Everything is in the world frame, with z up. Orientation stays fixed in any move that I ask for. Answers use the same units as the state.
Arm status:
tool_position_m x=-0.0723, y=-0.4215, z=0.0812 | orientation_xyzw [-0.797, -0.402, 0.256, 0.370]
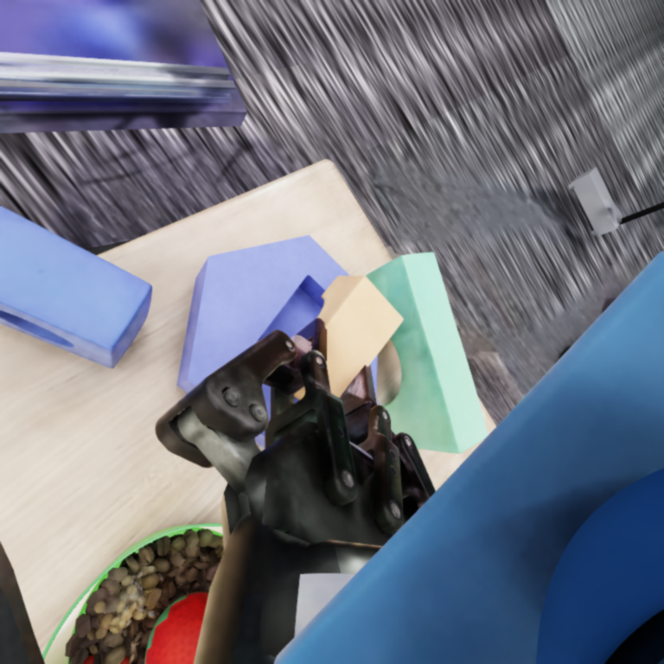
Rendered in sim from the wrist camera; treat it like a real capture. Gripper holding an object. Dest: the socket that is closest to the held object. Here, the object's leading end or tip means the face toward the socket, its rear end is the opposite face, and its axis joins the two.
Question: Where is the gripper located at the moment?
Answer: x=-0.0723, y=-0.4215, z=0.0812

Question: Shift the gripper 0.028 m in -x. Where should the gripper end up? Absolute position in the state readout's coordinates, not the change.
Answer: x=-0.1003, y=-0.4215, z=0.0812
